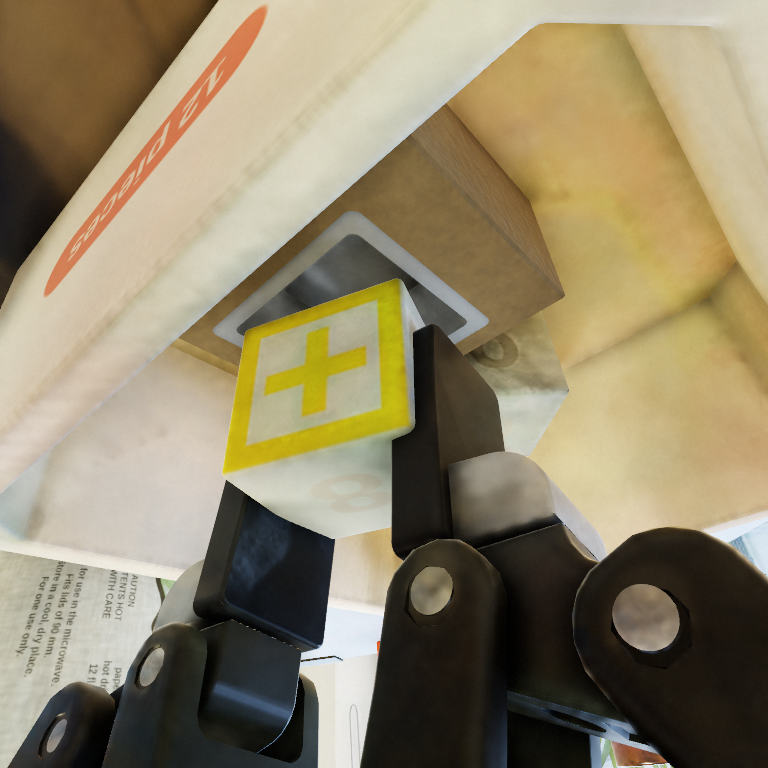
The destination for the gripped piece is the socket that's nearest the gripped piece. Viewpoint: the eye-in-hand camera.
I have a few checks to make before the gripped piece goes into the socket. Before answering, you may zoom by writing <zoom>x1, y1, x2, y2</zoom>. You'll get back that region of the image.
<zoom>80, 100, 550, 570</zoom>
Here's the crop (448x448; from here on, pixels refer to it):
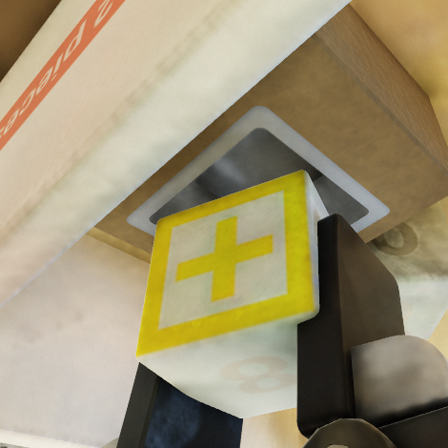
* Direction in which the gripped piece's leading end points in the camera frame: [-0.05, -0.80, 0.60]
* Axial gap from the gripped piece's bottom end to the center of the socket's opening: 2 mm
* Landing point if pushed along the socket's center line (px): [261, 232]

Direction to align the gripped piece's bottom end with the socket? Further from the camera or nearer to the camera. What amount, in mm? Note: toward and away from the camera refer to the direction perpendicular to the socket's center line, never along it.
Nearer, 5 mm
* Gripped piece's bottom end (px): [261, 242]
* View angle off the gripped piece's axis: 50 degrees
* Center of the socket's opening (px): [260, 215]
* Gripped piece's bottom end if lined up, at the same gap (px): [261, 225]

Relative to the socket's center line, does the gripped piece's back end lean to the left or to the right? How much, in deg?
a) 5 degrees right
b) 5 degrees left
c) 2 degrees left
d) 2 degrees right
c

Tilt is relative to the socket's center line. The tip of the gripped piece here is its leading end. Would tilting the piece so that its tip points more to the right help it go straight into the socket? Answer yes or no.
no
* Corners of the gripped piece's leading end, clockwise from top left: [153, 216], [305, 165], [355, 264], [229, 299]
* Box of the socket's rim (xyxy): [145, 124, 372, 280]

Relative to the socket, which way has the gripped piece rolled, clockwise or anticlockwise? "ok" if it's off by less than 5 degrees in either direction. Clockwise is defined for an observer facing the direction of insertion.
Clockwise

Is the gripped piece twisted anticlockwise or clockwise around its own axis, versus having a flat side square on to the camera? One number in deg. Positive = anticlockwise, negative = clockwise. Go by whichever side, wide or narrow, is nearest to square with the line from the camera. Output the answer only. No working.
23
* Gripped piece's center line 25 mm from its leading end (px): [264, 356]
